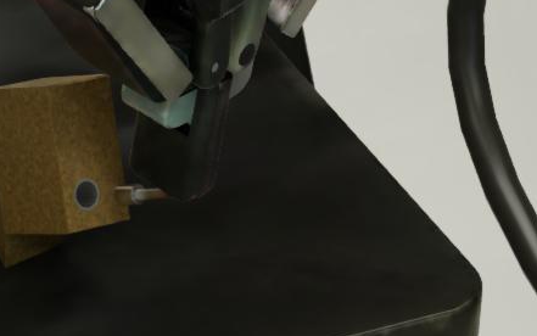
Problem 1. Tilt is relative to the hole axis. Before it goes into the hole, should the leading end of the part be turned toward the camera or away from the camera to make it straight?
away

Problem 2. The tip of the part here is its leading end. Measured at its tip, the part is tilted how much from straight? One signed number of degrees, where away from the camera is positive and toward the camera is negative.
-4°

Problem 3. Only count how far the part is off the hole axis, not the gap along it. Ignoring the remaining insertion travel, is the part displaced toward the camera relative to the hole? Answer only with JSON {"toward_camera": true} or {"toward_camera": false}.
{"toward_camera": false}

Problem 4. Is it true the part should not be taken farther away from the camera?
Yes
